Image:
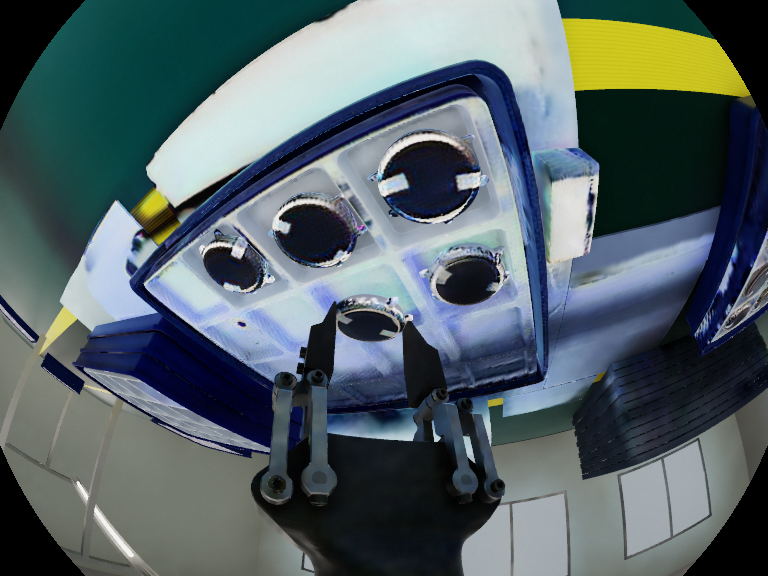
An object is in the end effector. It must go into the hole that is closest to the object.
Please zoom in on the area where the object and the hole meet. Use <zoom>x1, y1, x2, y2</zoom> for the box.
<zoom>240, 220, 450, 430</zoom>
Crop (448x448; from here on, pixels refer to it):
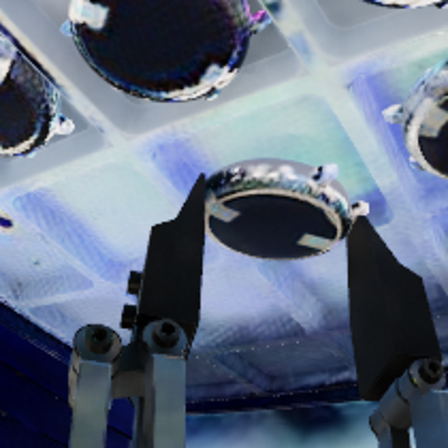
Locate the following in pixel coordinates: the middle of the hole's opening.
(275, 188)
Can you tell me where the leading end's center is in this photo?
(275, 194)
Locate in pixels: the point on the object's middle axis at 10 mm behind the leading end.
(273, 223)
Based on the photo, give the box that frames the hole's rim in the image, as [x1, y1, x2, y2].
[137, 90, 401, 258]
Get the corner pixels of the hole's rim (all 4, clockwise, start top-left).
(137, 150), (320, 90), (401, 222), (243, 258)
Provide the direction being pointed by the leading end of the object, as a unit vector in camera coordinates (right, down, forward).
[0.04, -0.79, 0.61]
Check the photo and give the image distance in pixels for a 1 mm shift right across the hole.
3.3
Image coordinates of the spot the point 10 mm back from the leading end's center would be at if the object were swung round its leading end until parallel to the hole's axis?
(273, 222)
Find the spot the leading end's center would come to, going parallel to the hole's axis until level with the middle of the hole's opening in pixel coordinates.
(276, 189)
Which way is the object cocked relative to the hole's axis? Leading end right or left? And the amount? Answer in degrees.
1° left
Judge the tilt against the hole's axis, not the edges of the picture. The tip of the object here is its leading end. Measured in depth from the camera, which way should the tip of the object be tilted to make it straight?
Away from the camera
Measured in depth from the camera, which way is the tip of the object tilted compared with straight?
Toward the camera
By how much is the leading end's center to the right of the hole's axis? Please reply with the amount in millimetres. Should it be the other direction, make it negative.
0
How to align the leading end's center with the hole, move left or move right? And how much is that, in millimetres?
0 mm
